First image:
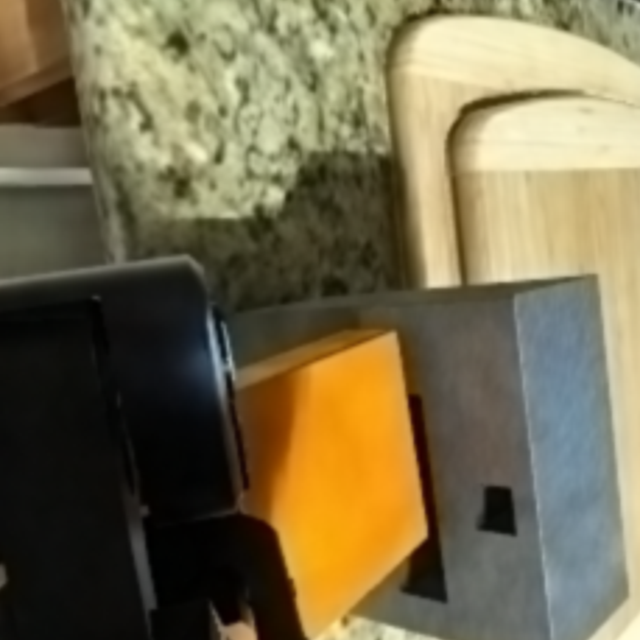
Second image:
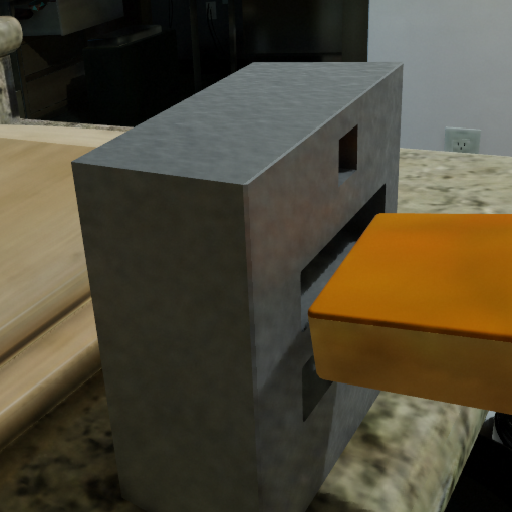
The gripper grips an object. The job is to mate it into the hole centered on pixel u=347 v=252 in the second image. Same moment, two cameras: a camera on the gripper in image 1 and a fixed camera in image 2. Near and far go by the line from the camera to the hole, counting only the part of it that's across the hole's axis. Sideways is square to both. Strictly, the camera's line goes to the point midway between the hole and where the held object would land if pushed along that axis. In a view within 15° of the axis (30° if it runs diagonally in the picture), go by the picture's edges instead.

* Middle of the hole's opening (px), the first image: (409, 497)
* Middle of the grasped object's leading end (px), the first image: (388, 434)
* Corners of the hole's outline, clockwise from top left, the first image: (371, 393), (420, 394), (448, 603), (399, 592)
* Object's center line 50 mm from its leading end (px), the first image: (279, 503)
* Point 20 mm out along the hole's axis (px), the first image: (367, 520)
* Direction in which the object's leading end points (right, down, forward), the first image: [0.49, -0.25, 0.83]
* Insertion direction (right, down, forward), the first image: [0.61, -0.18, 0.77]
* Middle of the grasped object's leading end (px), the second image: (347, 286)
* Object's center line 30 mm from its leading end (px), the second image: (480, 297)
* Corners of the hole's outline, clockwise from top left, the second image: (385, 182), (383, 236), (301, 335), (300, 272)
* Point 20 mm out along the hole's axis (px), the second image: (421, 266)
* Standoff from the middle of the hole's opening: 8.5 mm
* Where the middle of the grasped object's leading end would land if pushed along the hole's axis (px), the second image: (316, 279)
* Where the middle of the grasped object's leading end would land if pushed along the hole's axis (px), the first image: (405, 426)

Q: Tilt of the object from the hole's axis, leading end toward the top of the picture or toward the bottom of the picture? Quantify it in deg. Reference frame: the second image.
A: Down, 9 degrees

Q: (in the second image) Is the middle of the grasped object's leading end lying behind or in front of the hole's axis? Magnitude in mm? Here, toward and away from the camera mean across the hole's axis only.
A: In front, 21.4 mm

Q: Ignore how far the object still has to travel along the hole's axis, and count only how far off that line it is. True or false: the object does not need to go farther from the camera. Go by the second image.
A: False

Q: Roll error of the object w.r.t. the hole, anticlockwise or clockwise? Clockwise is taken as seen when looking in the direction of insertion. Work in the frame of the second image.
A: Clockwise

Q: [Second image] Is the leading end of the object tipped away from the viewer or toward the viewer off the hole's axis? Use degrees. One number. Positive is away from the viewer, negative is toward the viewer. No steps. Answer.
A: 0

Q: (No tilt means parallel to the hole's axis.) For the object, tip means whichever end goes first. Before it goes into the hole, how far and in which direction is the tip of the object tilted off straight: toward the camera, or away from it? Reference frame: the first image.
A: 5° away from the camera

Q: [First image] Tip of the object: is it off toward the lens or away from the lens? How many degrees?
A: Away from the lens, 5°

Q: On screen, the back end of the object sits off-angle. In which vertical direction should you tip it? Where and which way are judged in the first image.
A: Up
